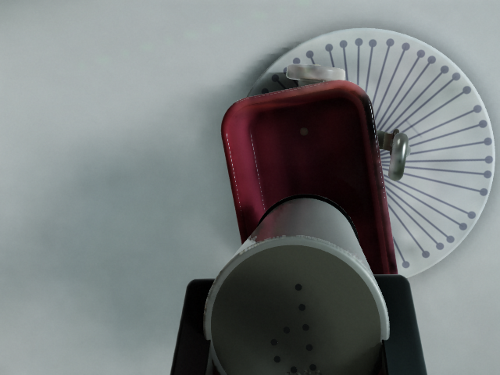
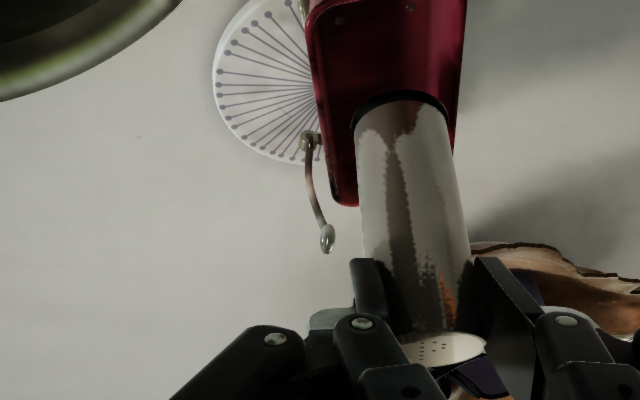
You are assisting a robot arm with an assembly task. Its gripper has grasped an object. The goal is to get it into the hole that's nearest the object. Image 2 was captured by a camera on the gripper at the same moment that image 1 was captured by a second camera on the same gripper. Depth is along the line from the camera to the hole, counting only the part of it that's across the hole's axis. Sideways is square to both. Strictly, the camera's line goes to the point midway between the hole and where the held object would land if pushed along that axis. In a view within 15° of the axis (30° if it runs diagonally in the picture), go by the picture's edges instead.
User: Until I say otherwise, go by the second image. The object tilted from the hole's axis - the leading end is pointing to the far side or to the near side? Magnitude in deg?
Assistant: 3° to the near side
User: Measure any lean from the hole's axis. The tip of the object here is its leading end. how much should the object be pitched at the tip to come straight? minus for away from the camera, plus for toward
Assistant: -3°
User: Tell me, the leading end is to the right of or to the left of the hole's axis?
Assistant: right
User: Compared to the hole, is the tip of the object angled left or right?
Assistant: Right.
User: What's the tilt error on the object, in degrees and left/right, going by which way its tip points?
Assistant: 7° right
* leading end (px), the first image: (305, 245)
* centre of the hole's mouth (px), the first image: (313, 241)
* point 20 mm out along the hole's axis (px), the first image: (306, 259)
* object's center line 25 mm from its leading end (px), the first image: (303, 261)
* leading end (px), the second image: (398, 122)
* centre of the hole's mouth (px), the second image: (389, 115)
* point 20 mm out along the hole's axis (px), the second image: (402, 156)
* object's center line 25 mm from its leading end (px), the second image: (406, 180)
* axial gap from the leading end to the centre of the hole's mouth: 4.3 mm
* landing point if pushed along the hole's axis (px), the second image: (396, 114)
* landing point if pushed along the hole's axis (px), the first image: (307, 242)
